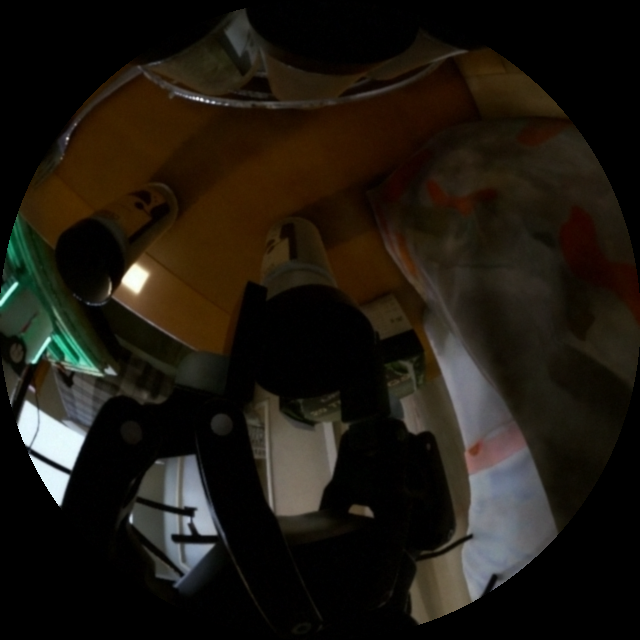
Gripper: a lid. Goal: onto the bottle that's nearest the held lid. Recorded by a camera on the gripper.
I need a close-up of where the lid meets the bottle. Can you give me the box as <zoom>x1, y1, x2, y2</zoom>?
<zoom>170, 180, 420, 430</zoom>
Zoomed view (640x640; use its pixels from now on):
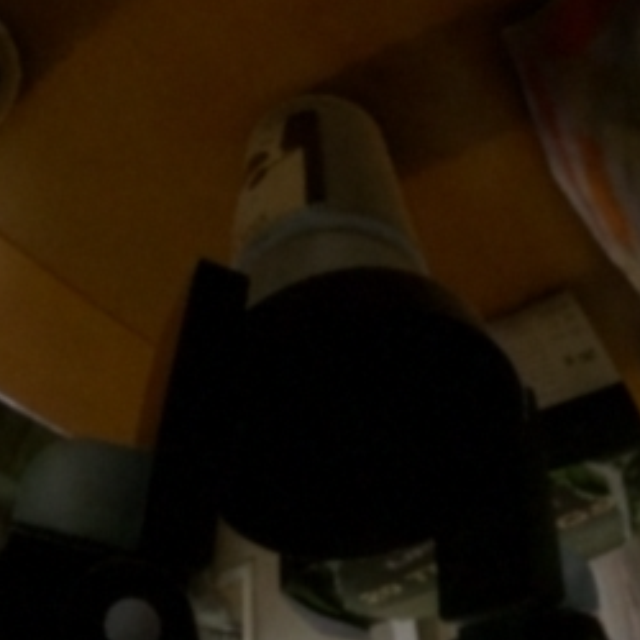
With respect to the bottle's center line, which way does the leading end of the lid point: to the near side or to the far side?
Far side
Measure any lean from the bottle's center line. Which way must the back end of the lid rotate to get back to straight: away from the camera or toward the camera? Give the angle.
Away from the camera, 9°
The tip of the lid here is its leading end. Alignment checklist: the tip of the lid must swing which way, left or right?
right
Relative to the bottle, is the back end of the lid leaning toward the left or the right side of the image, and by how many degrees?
Toward the right side, 7 degrees
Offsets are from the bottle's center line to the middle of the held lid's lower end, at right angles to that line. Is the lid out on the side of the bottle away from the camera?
No
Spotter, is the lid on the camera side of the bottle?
Yes
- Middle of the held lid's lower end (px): (352, 405)
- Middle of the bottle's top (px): (330, 309)
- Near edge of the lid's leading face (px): (334, 268)
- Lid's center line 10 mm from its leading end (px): (368, 451)
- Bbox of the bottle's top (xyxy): [225, 219, 432, 381]
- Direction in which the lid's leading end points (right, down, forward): [-0.25, -0.56, 0.79]
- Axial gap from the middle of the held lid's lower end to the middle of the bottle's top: 35 mm
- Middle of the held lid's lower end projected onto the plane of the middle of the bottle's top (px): (335, 266)
